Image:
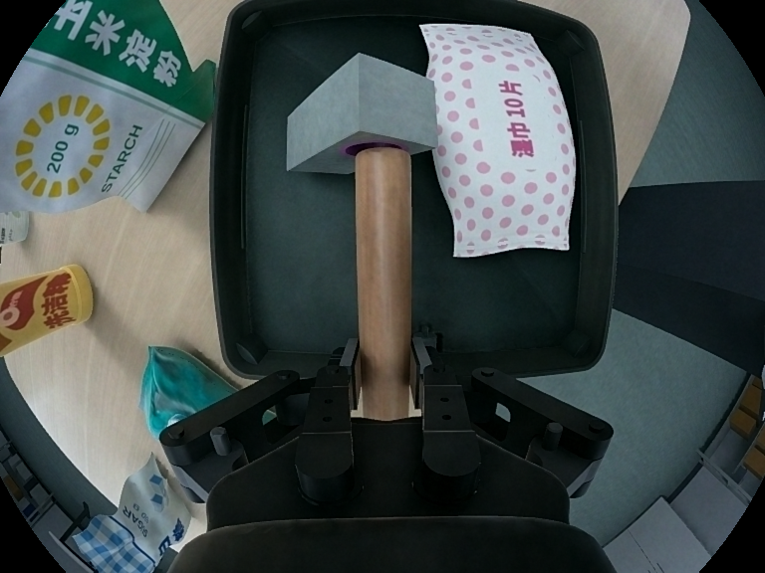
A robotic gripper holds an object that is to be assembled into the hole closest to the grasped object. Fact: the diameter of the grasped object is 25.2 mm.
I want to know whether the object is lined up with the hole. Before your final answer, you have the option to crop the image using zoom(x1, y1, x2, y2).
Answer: zoom(280, 60, 570, 350)
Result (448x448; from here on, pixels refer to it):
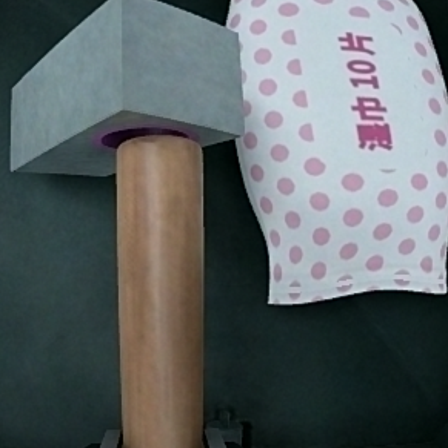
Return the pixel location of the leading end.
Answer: (159, 145)
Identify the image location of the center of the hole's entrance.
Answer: (145, 140)
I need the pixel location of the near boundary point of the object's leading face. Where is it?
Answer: (159, 133)
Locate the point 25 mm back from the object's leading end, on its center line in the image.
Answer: (160, 226)
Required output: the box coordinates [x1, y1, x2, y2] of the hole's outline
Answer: [100, 127, 189, 150]
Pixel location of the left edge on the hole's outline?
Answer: (100, 141)
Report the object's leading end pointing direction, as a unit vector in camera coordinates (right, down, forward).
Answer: [-0.01, -0.98, -0.18]
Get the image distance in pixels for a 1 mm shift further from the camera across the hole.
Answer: 0.8
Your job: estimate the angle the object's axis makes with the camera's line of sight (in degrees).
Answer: 74
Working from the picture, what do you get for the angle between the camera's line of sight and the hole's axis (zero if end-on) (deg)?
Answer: 75
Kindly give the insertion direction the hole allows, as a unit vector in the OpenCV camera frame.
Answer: [-0.02, -0.98, -0.20]
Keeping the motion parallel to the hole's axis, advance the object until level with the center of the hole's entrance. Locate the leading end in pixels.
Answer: (159, 137)
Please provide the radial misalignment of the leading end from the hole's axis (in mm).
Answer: 5.1
